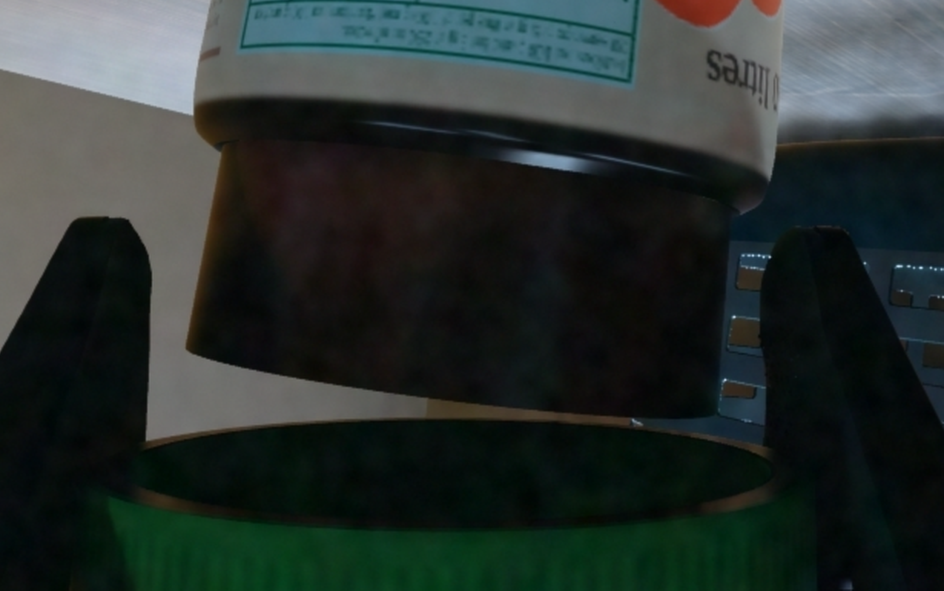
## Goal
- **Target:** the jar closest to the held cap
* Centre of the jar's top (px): [452, 376]
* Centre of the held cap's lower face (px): [453, 457]
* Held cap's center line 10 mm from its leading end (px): [450, 570]
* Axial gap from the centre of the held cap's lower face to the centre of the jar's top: 5.9 mm
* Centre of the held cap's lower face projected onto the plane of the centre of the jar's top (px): [462, 392]

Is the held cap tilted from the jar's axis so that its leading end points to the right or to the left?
Left

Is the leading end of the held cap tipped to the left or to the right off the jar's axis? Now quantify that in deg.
Left, 6 degrees

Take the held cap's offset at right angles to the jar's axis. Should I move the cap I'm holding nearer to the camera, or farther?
I should move it farther.

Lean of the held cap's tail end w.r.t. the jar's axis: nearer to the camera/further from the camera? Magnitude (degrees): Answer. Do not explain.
Further, 1 degree
